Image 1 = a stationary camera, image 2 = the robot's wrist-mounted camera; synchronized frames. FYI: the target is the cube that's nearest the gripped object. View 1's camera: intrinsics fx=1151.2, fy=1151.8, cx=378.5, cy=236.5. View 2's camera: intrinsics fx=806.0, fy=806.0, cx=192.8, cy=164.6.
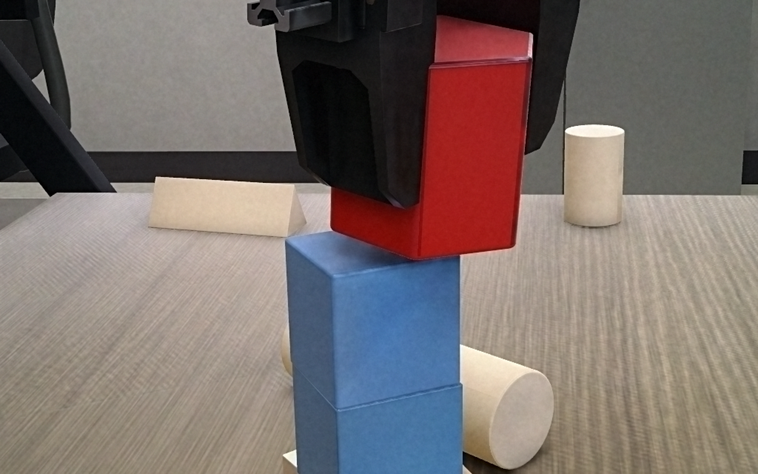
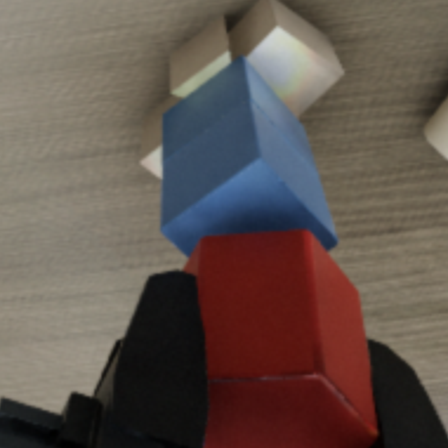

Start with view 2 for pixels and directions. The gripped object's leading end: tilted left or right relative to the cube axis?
right

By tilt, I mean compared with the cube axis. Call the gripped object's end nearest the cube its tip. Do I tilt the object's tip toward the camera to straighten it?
No.

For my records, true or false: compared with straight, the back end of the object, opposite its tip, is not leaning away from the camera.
False

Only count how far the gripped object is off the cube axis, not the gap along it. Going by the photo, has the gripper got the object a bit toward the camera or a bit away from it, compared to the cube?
A bit away from the camera, 12.8 mm.
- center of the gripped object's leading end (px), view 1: [427, 219]
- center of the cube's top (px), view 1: [370, 244]
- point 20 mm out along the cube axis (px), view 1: [366, 156]
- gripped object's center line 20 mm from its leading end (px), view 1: [432, 132]
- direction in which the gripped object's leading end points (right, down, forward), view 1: [-0.04, 0.92, 0.40]
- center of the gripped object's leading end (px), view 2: [261, 297]
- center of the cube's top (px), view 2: [250, 238]
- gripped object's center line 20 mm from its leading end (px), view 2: [262, 363]
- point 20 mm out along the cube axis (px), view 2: [258, 293]
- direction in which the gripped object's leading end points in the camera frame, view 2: [0.06, -0.57, 0.82]
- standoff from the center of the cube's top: 5.6 mm
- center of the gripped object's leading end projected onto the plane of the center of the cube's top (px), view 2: [259, 282]
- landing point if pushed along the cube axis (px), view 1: [427, 243]
